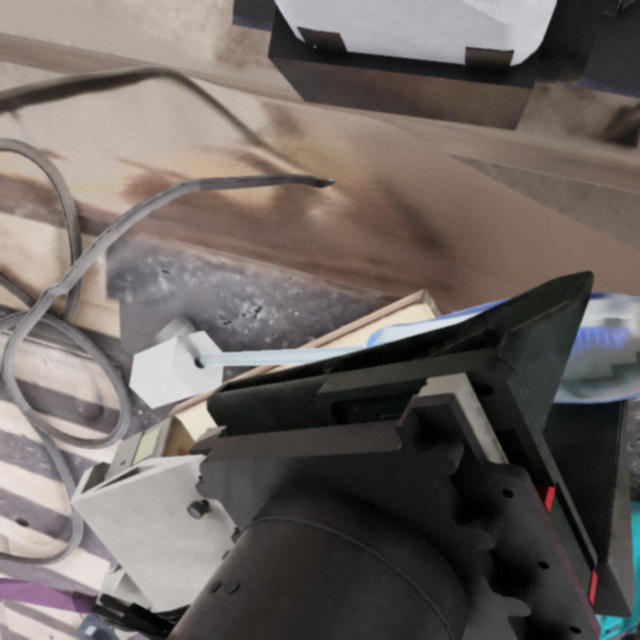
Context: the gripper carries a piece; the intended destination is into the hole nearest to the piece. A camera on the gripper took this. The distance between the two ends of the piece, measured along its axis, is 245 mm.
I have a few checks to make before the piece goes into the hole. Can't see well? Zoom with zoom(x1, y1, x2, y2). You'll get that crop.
zoom(160, 300, 260, 400)
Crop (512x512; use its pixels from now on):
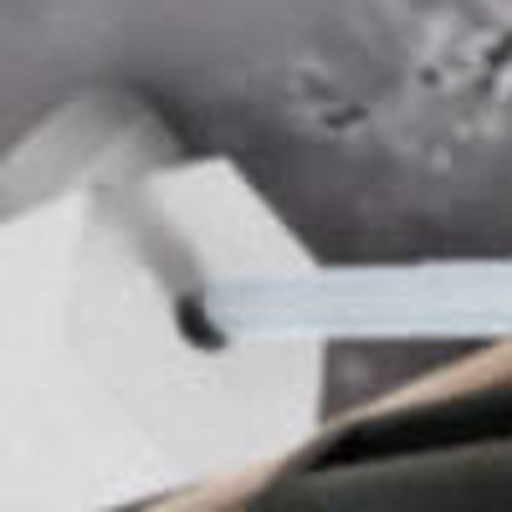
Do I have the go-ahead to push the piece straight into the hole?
Not yet. Tilt the piece's rear end 9° toward the top of the picture and 11° away from the viewer, pivoting on its leading end. Then push it straight in.
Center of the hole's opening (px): (206, 315)
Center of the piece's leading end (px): (224, 306)
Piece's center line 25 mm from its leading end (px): (347, 301)
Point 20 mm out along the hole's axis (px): (318, 274)
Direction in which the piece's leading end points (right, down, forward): [-0.68, 0.07, 0.73]
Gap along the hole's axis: 3 mm
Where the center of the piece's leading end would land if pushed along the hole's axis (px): (206, 313)
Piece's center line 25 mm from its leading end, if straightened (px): (367, 253)
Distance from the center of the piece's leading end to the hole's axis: 0 mm
